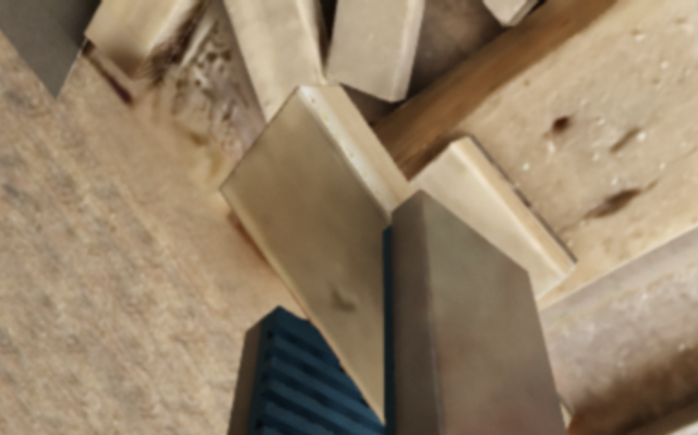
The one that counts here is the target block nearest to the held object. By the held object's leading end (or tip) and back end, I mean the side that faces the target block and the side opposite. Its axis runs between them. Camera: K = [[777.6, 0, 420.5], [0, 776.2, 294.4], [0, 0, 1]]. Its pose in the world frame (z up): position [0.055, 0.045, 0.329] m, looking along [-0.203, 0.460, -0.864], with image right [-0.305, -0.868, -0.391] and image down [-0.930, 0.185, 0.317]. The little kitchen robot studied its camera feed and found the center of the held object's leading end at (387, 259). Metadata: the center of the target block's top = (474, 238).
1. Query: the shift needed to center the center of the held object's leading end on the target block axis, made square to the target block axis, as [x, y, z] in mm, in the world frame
[-11.7, 13.2, 0.0]

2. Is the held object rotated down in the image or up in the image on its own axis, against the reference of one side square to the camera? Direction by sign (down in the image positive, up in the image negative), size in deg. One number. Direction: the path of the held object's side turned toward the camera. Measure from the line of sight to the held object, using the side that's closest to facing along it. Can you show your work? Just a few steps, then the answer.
Across its leading end, its midline runs from (296, 128) to (479, 392)
Square to the camera, that would run from (323, 109) to (449, 406)
So it's rolled about 13° up in the image
Final answer: -13

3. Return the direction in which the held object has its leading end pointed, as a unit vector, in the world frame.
[-0.09, -0.01, -1.00]

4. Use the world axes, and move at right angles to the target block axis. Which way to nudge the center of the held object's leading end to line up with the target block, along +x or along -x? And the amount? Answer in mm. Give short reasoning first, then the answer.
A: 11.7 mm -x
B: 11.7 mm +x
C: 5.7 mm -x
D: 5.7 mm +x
Move right ≈ -8.5 mm, along [-0.33, -0.94, 0.00]
Move down in the image ≈ 15.4 mm, along [-0.94, 0.33, 0.00]
x: -8.5 × -0.33 + 15.4 × -0.94 = -11.7 mm
Final answer: A

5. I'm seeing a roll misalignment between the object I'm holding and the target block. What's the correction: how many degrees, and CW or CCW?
3° CCW

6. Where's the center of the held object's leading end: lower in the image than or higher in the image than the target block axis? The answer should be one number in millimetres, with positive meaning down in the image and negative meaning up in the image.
-15.4

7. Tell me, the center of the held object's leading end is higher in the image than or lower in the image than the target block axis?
higher

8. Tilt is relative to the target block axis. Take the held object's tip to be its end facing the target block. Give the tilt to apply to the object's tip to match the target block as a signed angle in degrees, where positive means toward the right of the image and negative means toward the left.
-2°

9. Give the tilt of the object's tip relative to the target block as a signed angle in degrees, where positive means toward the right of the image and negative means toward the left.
+2°

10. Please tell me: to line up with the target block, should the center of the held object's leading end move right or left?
left

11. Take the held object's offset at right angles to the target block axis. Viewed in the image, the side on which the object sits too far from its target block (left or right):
Right

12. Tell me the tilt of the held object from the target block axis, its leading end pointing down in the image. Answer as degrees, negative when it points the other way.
+5

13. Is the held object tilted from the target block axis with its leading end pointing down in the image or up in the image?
down

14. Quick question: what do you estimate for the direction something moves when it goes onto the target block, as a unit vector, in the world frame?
[0.00, 0.00, -1.00]

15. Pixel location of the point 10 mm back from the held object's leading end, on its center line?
(356, 272)

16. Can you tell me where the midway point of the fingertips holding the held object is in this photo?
(383, 308)

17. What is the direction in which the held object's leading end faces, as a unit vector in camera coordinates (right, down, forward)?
[0.43, -0.24, 0.87]

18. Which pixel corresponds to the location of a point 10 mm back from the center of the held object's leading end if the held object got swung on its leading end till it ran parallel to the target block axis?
(359, 277)

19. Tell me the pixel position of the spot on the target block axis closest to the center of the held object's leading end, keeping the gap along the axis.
(344, 337)

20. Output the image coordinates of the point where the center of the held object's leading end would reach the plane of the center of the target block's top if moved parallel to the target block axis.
(509, 180)
